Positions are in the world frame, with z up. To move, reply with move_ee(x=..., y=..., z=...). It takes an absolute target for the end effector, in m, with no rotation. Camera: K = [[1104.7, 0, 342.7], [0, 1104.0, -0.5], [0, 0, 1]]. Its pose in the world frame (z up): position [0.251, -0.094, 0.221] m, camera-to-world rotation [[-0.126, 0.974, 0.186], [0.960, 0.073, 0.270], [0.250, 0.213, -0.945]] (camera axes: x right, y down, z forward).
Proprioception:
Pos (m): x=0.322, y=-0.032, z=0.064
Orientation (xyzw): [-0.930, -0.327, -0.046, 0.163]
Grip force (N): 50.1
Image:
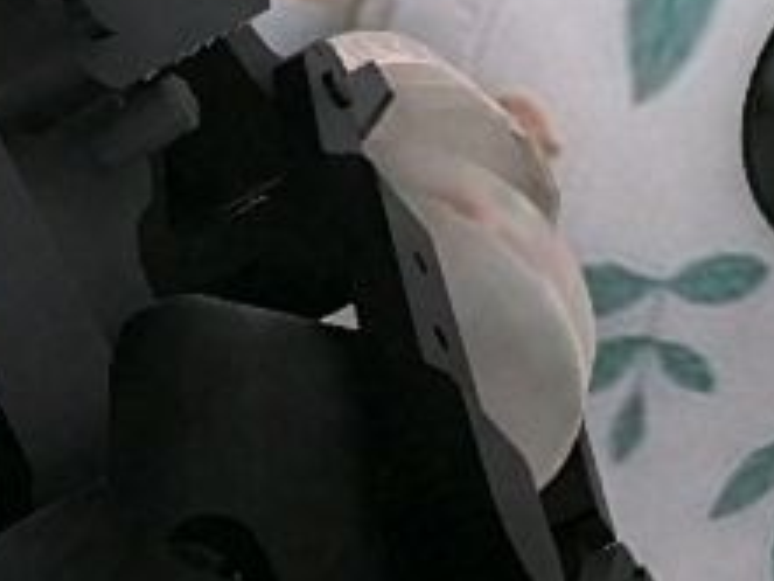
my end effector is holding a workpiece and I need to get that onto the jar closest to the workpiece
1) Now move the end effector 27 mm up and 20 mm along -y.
move_ee(x=0.322, y=-0.052, z=0.091)
